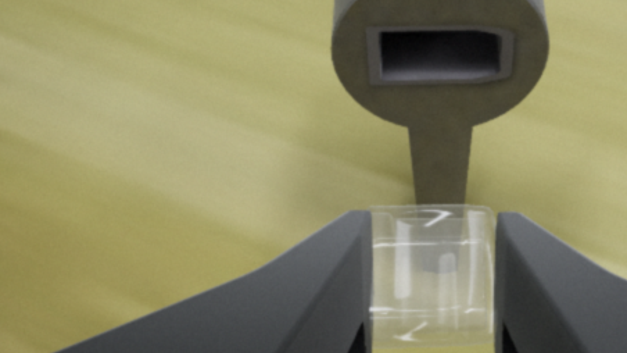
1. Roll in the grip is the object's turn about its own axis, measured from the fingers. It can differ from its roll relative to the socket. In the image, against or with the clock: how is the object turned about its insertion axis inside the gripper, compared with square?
against the clock
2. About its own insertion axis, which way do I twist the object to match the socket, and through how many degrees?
Clockwise, through 2 degrees.
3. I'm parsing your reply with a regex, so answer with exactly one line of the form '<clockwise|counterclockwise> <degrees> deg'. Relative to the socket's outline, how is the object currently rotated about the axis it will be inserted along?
counterclockwise 2 deg
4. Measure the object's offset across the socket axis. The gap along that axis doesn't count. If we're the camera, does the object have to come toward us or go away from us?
away from us
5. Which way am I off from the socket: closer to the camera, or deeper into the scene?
Closer to the camera.
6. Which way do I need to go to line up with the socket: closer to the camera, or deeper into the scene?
Deeper into the scene.
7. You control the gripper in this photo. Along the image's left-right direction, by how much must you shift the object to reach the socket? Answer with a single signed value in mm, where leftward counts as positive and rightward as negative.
-1.9 mm
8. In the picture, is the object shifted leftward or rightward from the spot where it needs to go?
It's shifted leftward.
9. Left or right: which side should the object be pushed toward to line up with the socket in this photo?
right
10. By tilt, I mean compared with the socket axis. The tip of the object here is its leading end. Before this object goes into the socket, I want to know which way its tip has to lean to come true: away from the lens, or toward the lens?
Away from the lens
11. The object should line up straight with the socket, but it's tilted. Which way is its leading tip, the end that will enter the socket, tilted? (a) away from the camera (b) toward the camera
b
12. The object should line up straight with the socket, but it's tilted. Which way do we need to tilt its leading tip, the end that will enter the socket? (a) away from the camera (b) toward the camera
a
